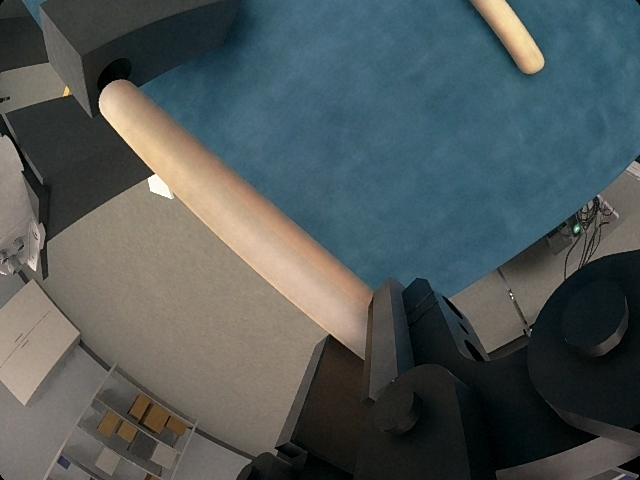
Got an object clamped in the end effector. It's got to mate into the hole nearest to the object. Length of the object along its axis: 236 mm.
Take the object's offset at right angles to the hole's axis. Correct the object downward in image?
No

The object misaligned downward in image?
Yes

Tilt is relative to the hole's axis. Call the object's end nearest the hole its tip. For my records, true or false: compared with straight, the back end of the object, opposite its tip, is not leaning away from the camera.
True

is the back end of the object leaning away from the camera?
no
